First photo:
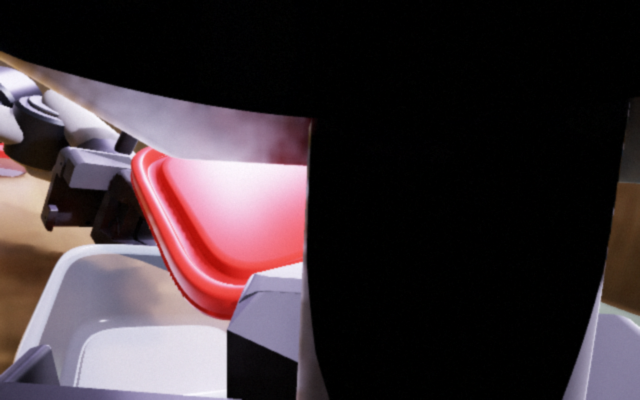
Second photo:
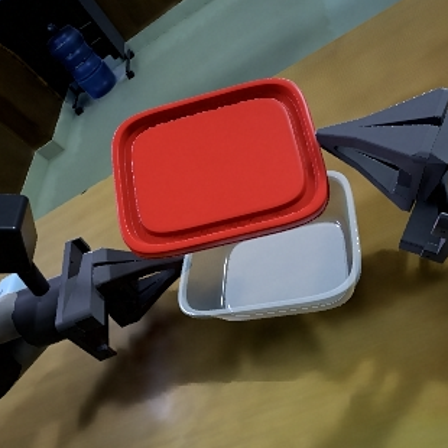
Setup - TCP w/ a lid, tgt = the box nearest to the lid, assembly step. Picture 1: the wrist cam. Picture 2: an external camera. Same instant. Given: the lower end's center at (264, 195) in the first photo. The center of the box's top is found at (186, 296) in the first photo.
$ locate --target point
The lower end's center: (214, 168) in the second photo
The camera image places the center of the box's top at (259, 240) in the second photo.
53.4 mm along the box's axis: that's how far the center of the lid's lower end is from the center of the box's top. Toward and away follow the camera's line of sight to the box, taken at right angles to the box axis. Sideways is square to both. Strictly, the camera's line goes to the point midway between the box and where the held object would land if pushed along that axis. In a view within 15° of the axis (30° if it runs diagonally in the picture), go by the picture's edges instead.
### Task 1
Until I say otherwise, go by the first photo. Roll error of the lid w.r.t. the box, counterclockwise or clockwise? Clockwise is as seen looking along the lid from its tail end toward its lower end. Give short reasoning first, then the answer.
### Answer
Across its lower end, its midline runs from (147, 224) to (351, 173)
Matched to the box, that would run from (145, 214) to (359, 179)
So it's rolled about 9° counterclockwise
So: counterclockwise
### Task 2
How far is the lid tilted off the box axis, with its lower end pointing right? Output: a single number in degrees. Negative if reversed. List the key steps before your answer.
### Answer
Lower end at (264, 195)
10 mm back along its center line: (264, 179)
If it were straight, that would be at (268, 177)
The difference has a component of 3.9 px left
At about 1.86 px/mm, that's 3.9 / 1.86 = 2.1 mm
Its tail end leans asin(2.1 / 10) = 12° that way, so its lower end points right
So: 12
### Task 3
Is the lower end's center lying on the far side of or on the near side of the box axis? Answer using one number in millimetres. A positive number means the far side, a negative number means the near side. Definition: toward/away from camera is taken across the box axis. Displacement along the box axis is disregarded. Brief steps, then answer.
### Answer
The first photo: lower end at (264, 195), box at (186, 296)
The second photo: lower end at (214, 168), box at (259, 240)
Let g be the gap along the axis, d the offset away from the first photo's camera, and s the offset to the right in the first photo
s ≈ 28.8 mm
In the first photo it looks 57.1 mm out along the axis: 0.91 g + 0.41 d - 0.03 s = 57.1
In the second photo it looks 7.2 mm across the axis (right is positive): -0.64 d + 0.76 s = 7.2
Solving: g = 53.4 mm, d = 23.0 mm
So: 23.0
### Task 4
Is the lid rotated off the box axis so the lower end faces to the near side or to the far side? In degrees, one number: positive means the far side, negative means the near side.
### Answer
22
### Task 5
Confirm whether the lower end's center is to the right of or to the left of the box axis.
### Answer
right
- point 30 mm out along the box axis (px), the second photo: (242, 219)
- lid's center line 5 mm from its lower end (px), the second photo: (213, 165)
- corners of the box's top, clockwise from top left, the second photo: (193, 206), (348, 161), (366, 295), (170, 321)
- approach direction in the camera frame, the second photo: [0.42, 0.48, 0.77]
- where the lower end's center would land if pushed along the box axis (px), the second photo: (247, 211)
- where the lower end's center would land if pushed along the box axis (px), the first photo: (245, 285)
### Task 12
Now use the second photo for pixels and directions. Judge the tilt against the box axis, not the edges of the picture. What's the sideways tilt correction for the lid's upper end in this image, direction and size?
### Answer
Left, 5°
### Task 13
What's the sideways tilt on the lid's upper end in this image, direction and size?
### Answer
Right, 5°
